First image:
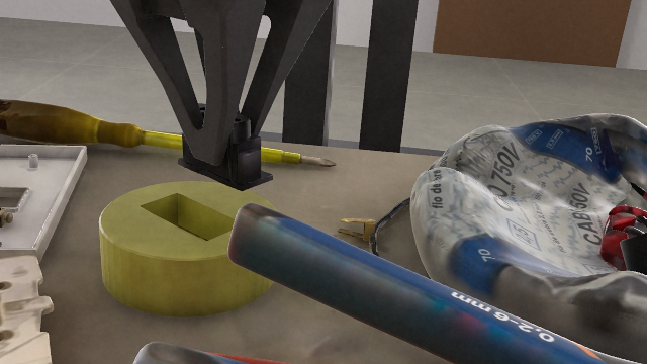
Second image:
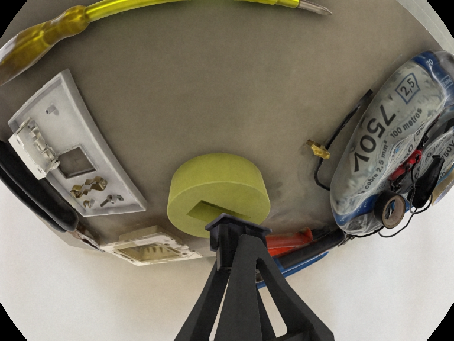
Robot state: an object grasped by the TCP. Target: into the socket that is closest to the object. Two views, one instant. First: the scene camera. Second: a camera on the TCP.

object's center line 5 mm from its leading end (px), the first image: (224, 161)
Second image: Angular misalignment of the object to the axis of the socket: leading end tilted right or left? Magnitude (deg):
1° right
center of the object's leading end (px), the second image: (239, 228)
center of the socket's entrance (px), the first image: (191, 215)
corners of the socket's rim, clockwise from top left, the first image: (138, 206), (177, 192), (245, 224), (206, 241)
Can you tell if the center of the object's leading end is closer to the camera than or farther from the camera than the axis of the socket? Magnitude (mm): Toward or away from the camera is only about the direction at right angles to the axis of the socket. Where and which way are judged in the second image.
10.0 mm closer
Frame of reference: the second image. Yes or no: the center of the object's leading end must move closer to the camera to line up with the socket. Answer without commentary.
no
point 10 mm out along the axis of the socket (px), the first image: (190, 193)
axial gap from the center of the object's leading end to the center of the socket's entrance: 16.3 mm
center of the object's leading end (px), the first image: (224, 172)
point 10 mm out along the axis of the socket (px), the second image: (220, 229)
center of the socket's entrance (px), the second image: (219, 216)
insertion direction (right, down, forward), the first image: [-0.07, 0.92, 0.39]
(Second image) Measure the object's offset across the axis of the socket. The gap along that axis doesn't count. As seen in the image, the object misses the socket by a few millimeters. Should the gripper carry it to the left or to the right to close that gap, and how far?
To the left, 12.7 mm
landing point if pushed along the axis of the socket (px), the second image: (236, 207)
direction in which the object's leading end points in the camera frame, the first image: [-0.06, 0.92, 0.39]
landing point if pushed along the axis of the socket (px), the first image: (223, 206)
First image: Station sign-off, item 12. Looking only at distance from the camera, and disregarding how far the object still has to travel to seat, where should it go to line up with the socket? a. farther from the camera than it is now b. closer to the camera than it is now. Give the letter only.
b
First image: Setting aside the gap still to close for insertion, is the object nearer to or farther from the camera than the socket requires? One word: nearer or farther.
farther
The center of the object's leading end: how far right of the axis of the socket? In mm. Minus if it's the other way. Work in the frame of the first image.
13.7
